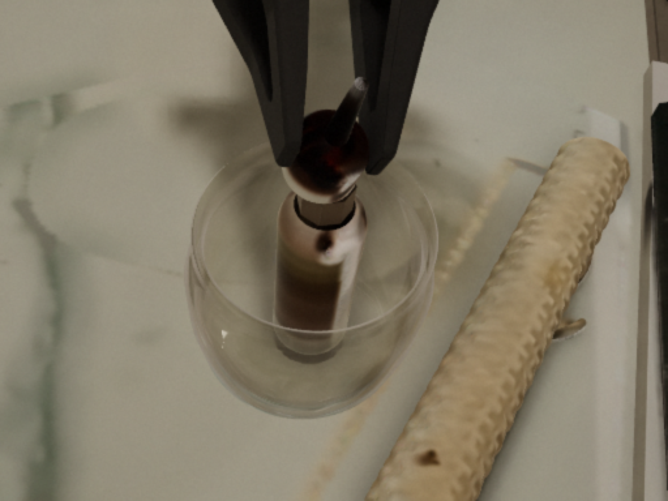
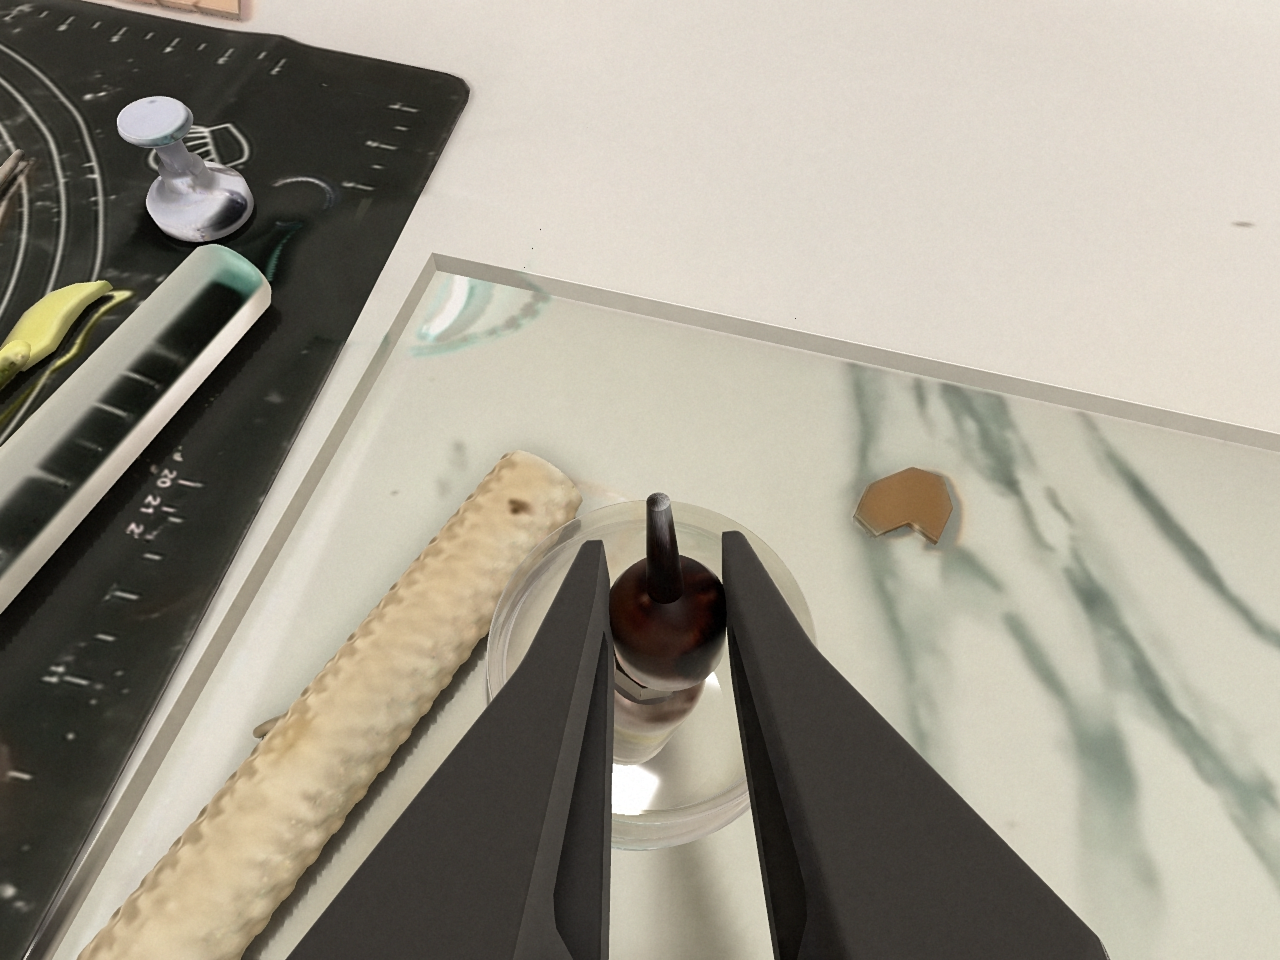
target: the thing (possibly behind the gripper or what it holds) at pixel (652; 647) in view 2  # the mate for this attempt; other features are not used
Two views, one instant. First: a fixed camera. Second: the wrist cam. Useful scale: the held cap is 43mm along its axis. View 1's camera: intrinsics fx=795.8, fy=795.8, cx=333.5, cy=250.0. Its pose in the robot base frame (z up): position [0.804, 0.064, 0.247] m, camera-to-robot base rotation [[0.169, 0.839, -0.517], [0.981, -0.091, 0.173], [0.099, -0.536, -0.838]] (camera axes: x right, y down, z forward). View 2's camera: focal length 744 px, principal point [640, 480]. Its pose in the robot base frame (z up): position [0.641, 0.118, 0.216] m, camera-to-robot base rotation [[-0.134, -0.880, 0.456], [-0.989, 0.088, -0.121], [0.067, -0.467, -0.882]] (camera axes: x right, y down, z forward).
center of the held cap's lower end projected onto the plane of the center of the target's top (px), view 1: [317, 180]
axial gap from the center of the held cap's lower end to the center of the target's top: 4.4 mm
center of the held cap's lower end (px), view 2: [669, 641]
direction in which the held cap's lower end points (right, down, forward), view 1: [-0.24, 0.35, 0.91]
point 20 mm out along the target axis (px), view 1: [335, 131]
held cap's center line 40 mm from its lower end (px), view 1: [359, 89]
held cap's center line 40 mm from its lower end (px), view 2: [658, 511]
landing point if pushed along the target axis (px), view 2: [667, 648]

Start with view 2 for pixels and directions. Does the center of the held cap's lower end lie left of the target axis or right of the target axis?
right
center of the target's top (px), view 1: [327, 181]
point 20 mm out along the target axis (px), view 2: [662, 614]

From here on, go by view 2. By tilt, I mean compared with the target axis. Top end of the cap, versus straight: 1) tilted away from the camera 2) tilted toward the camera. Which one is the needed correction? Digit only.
2

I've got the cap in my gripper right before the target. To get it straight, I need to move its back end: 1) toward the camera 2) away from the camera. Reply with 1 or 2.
1
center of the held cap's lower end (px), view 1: [318, 170]

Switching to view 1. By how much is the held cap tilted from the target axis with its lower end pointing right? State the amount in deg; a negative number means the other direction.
-9

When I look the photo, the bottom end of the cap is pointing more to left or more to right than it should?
left
